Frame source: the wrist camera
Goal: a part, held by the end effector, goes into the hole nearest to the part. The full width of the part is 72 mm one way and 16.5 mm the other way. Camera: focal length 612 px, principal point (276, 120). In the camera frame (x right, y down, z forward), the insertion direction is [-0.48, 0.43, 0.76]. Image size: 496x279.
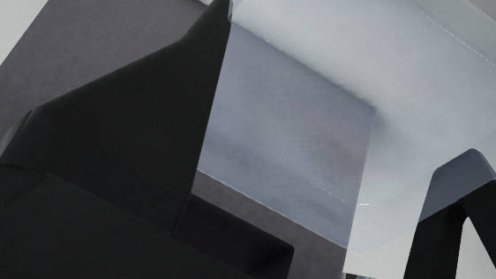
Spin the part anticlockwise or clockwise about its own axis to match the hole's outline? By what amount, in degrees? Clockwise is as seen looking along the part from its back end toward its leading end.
Clockwise, 1°
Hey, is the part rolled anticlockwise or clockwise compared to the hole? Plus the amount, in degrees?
Anticlockwise, 1°
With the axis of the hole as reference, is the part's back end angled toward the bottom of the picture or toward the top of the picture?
Up
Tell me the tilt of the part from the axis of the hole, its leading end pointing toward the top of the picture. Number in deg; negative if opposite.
-8
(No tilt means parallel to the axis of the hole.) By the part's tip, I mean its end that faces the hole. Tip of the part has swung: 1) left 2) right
1
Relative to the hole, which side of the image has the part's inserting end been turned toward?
Left
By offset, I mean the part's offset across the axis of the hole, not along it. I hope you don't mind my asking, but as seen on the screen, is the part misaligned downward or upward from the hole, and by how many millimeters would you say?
Upward, 6.6 mm
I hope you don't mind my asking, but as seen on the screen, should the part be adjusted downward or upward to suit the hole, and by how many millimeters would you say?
Downward, 6.6 mm
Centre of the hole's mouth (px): (179, 221)
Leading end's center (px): (260, 178)
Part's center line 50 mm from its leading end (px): (382, 74)
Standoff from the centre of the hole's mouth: 25.2 mm
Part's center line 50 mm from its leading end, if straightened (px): (371, 94)
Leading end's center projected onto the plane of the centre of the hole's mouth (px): (222, 208)
